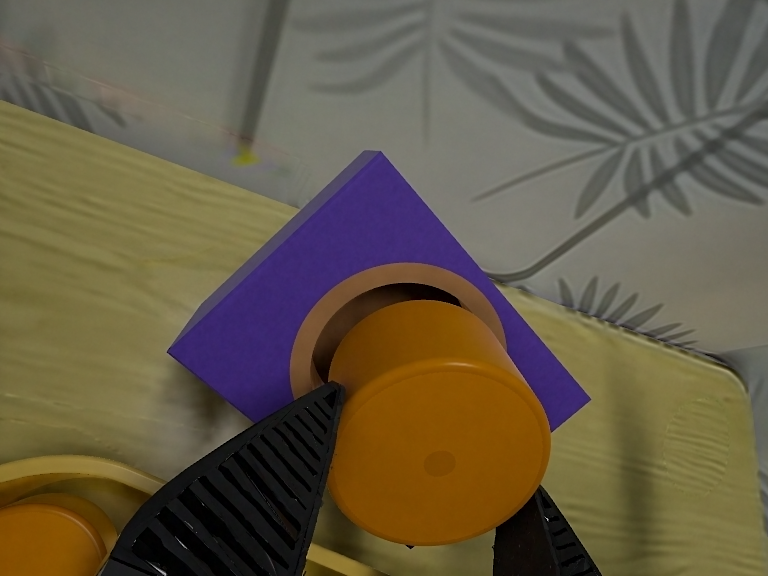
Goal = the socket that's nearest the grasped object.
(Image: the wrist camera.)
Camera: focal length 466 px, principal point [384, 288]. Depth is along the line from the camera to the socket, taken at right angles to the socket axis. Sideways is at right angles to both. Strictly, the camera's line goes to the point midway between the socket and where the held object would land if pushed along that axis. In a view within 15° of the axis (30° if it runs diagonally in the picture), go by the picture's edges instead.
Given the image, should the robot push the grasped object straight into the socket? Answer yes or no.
No. Swing the grasped object's tail end 5° right and 2° to the near side, pivoting on its leading end. Shift the grasped object 3.2 mm left and 2.9 mm to the near side. Then slide it straight in.
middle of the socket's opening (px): [401, 369]
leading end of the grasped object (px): [417, 379]
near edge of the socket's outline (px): [368, 290]
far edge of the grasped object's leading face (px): [444, 444]
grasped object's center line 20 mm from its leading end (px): [427, 419]
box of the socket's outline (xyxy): [310, 282, 488, 447]
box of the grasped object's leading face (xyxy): [329, 298, 503, 450]
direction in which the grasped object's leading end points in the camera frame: [-0.08, -0.35, 0.93]
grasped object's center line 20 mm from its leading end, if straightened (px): [432, 414]
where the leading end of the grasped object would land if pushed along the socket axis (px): [414, 373]
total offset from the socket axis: 4.3 mm
